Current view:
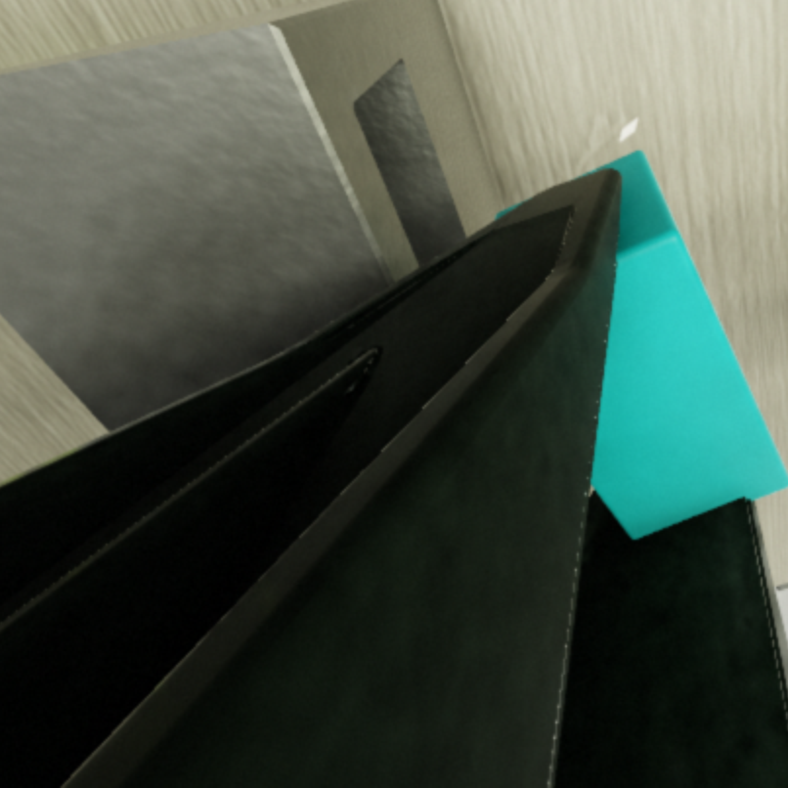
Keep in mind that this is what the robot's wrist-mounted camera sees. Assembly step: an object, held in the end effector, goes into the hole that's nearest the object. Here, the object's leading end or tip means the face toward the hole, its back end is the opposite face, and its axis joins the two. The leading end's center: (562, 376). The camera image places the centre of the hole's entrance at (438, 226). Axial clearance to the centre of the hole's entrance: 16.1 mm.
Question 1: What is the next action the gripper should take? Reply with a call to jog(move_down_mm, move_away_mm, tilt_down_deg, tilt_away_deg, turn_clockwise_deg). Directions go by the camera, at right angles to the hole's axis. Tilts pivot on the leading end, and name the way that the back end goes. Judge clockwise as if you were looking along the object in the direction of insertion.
jog(-28.8, 5.0, 8, 12, -2)
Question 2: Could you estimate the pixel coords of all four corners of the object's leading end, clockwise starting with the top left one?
(493, 212), (616, 405), (635, 548), (465, 323)
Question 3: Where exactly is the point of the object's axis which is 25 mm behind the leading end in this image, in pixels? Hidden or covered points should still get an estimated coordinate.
(708, 315)
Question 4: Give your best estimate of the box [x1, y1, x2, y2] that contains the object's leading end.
[465, 212, 635, 548]
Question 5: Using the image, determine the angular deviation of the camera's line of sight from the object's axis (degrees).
72°
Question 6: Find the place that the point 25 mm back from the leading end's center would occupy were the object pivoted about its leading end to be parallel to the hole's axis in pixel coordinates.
(712, 334)
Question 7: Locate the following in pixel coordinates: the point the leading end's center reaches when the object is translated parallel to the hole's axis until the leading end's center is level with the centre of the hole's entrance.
(461, 404)
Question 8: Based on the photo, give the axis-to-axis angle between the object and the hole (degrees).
15°
